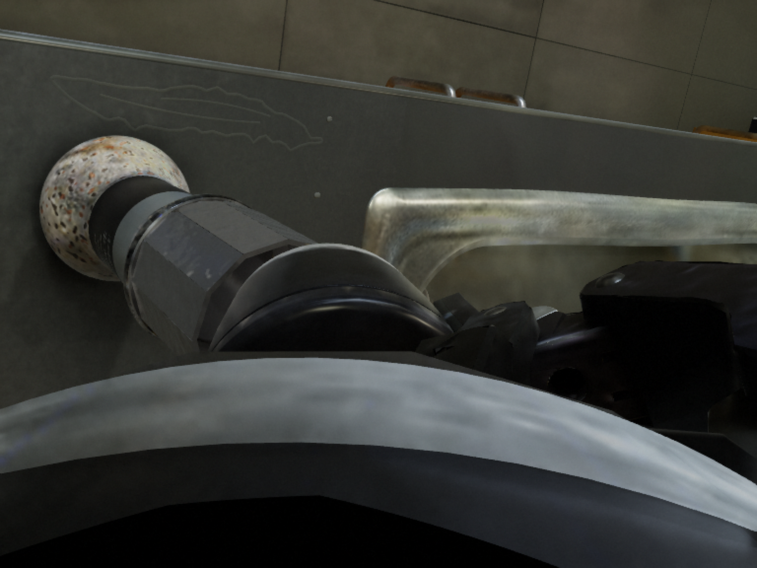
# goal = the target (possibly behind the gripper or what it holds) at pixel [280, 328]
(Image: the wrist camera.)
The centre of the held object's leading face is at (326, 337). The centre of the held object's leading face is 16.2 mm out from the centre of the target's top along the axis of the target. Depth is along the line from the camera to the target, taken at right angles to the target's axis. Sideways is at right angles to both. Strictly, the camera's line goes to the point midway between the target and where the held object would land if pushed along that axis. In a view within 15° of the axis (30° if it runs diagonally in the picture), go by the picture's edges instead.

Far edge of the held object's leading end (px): (391, 399)
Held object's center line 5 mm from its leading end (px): (327, 345)
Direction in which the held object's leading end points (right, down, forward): [-0.12, -0.33, 0.93]
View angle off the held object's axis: 24 degrees
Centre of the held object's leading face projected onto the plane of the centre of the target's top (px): (295, 315)
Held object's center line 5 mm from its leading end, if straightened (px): (336, 345)
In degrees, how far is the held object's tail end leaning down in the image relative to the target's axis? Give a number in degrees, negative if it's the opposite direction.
18
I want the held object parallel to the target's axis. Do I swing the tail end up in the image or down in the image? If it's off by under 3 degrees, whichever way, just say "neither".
Up
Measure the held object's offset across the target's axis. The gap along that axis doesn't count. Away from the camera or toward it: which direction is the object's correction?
Toward the camera.
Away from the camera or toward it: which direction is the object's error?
Away from the camera.
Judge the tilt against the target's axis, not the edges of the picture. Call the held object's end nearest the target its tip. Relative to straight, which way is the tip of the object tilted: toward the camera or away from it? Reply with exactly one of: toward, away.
away
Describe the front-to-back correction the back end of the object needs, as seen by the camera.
Leaning away from the camera
